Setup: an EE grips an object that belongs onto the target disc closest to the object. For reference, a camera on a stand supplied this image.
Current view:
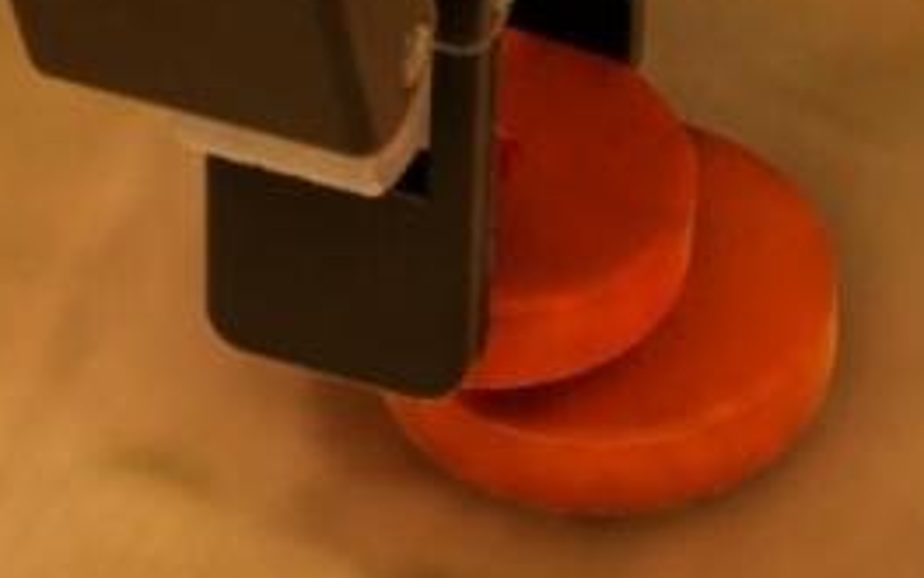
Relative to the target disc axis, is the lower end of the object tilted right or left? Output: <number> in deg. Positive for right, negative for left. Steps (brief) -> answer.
Lower end at [463, 241]
10 mm back along its center line: [472, 146]
If it were straight, that would be at [459, 152]
The difference has a component of 13.2 px right
At about 12.63 px/mm, that's 13.2 / 12.63 = 1.0 mm
Its rear end leans asin(1.0 / 10) = 6° that way, so its lower end points left
=> -6
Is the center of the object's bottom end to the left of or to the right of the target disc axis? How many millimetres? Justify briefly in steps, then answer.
Lower end at [463, 241], target disc at [603, 269]
Gap along the axis ≈ 5.0 mm
Pushed straight on, it lands at [465, 285]
Its miss has a component of 138.4 px left
Scale that way ≈ 12.38 px/mm
Offset = 138.4 / 12.38 = 11.2 mm
=> Left, 11.2 mm
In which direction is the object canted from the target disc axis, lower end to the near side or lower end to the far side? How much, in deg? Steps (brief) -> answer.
If it were straight, the object would be seen about 45° from end-on
It's seen about 49° from end-on
Its rear end leans 49 - 45 = 4° to the far side, so its lower end points to the near side
=> Near side, 4°
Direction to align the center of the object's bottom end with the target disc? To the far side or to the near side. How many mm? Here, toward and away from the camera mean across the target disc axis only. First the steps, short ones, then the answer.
Lower end at [463, 241], target disc at [603, 269]
Gap along the axis ≈ 5.0 mm
Pushed straight on, it lands at [465, 285]
Its miss has a component of 11.6 px to the near side
Scale that way ≈ 8.81 px/mm
Offset = 11.6 / 8.81 = 1.3 mm
=> Far side, 1.3 mm
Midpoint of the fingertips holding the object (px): [431, 219]
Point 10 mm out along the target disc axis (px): [601, 181]
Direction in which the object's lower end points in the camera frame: [-0.09, 0.76, 0.65]
